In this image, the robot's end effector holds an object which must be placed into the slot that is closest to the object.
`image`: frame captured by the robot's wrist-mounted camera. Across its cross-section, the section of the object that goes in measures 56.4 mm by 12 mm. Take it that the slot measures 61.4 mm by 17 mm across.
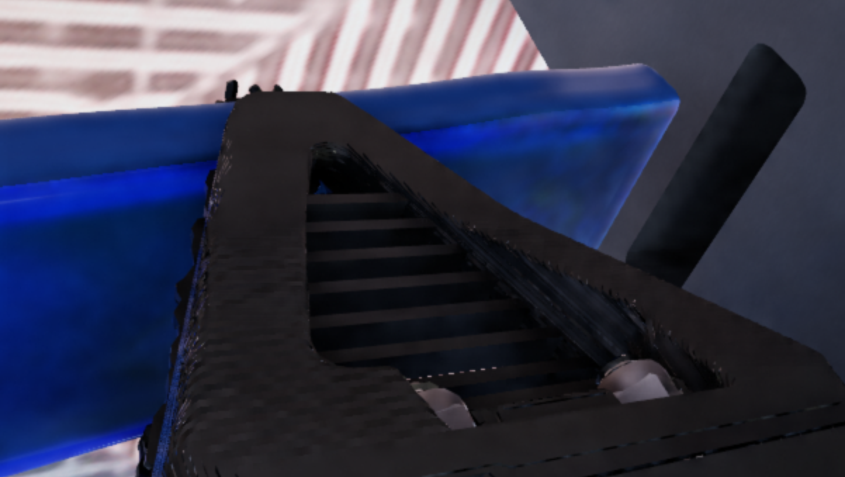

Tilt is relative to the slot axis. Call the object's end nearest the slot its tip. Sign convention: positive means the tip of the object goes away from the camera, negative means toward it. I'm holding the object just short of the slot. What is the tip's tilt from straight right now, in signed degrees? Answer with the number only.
7

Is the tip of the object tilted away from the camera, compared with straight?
Yes

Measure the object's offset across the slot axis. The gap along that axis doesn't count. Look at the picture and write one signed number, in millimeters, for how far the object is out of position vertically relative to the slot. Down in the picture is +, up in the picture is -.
+0.9 mm

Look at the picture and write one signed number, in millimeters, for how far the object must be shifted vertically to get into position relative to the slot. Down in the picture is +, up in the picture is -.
-0.9 mm

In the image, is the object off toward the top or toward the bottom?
Bottom

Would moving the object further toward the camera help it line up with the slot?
Yes

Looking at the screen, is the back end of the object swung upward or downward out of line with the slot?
downward

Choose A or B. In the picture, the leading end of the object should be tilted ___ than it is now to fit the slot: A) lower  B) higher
A

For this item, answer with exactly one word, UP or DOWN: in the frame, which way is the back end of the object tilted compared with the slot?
DOWN
